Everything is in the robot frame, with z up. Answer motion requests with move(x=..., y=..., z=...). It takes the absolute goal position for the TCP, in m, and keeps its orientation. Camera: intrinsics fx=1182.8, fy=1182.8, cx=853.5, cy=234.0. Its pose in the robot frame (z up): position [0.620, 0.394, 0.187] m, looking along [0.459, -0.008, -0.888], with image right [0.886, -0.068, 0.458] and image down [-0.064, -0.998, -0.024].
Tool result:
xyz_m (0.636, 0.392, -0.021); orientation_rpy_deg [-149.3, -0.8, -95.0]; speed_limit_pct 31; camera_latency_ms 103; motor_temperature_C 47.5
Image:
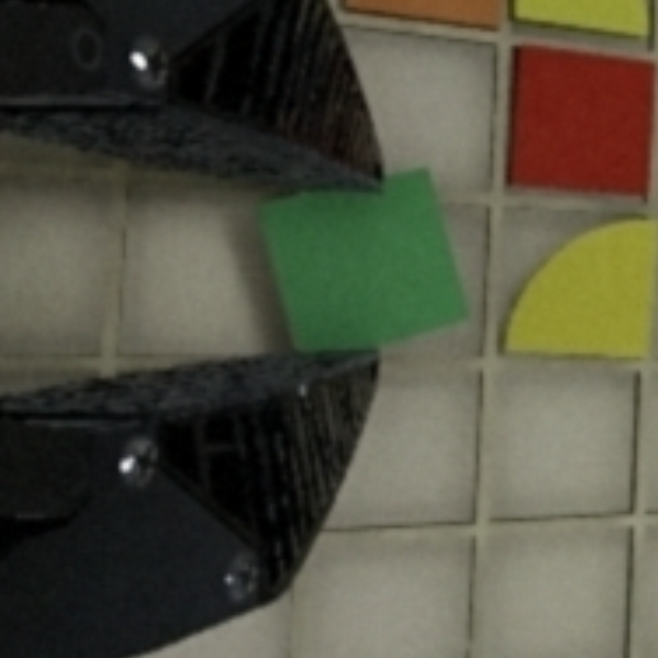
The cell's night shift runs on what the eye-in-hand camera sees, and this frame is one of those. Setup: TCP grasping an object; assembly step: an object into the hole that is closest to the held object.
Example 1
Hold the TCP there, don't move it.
move(x=0.636, y=0.392, z=-0.021)
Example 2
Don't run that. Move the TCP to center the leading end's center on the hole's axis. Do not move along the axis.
move(x=0.645, y=0.389, z=-0.021)
